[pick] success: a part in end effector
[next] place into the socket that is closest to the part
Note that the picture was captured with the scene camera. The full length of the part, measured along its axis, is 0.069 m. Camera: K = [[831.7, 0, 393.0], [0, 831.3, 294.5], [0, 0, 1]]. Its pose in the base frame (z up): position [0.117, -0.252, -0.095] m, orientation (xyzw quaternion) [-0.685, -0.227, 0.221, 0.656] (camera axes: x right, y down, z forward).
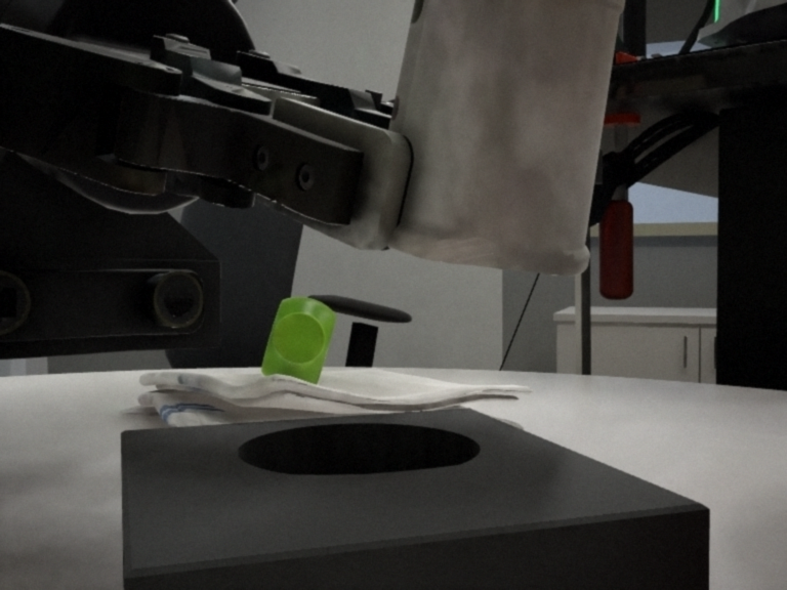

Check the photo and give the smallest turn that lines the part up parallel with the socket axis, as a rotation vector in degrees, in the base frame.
[-4, -15, 0]
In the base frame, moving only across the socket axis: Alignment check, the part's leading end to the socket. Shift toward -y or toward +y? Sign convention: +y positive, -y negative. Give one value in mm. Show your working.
Move to the right ≈ -22.3 mm, along [0.82, 0.58, 0.00]
Move further from the camera ≈ -11.1 mm, along [-0.58, 0.82, 0.00]
y: -22.3 × 0.58 + -11.1 × 0.82 = -22.0 mm
Final answer: -22.0
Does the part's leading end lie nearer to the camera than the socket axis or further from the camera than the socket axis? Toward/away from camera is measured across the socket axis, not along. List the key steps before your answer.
Lower end at x=473, y=249, socket at x=359, y=446
Gap along the axis ≈ 37.1 mm
Pushed straight in, it lands at x=473, y=434
Its miss has a component of 12.3 px further from the camera
Scale that way ≈ 1.11 px/mm
Offset = 12.3 / 1.11 = 11.1 mm
Final answer: Further
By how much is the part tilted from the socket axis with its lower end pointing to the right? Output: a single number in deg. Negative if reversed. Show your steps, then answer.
Lower end at x=473, y=249
30 mm back along its center line: x=503, y=97
If it were straight, that would be at x=473, y=97
The difference has a component of 27.6 px to the right
At about 5.17 px/mm, that's 27.6 / 5.17 = 5.3 mm
Its upper end leans asin(5.3 / 30) = 10° that way, so its lower end points to the left
Final answer: -10
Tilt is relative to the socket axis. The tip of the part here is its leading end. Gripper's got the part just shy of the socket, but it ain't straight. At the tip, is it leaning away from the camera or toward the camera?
Away
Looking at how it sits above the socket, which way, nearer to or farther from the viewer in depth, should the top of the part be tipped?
Away from the viewer
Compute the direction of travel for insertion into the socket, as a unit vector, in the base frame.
[0.00, 0.00, -1.00]
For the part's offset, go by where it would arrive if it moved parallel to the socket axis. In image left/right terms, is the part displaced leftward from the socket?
No
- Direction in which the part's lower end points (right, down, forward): [-0.17, 0.95, 0.25]
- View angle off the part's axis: 79°
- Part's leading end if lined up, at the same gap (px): x=358, y=249
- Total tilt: 16°
